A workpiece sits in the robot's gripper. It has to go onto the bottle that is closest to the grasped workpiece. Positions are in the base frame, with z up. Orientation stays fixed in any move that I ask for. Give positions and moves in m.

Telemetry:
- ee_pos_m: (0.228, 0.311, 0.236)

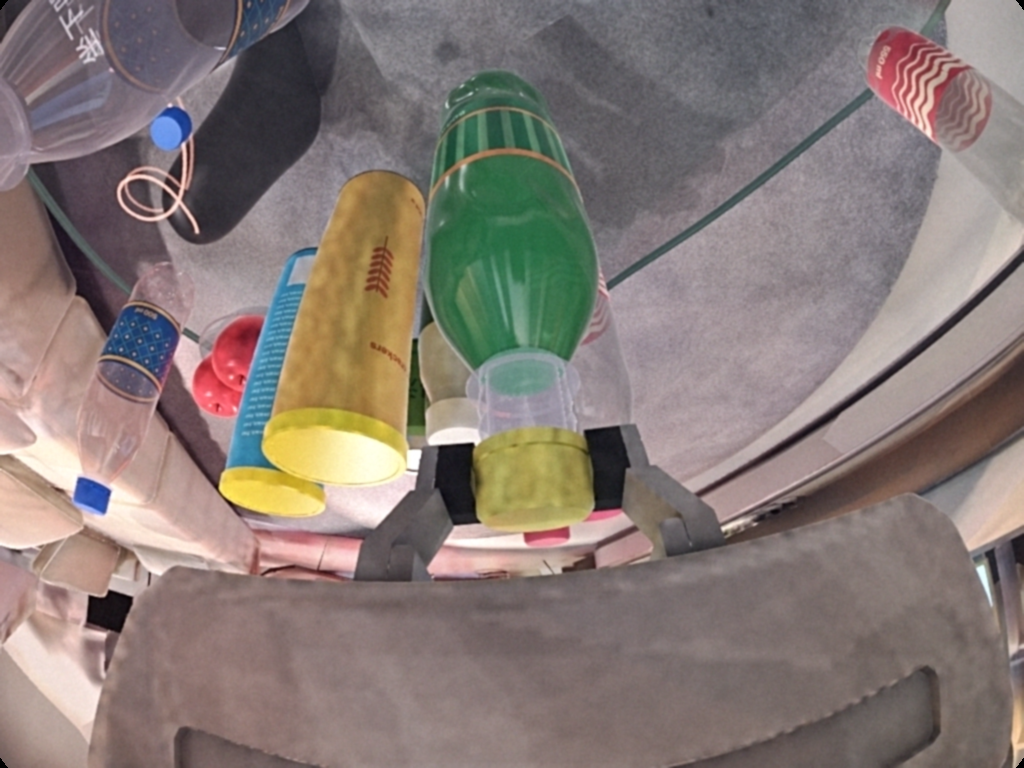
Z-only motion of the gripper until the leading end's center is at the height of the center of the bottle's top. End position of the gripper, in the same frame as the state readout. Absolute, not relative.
(0.228, 0.311, 0.235)
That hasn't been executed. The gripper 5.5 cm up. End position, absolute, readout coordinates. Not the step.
(0.228, 0.311, 0.291)
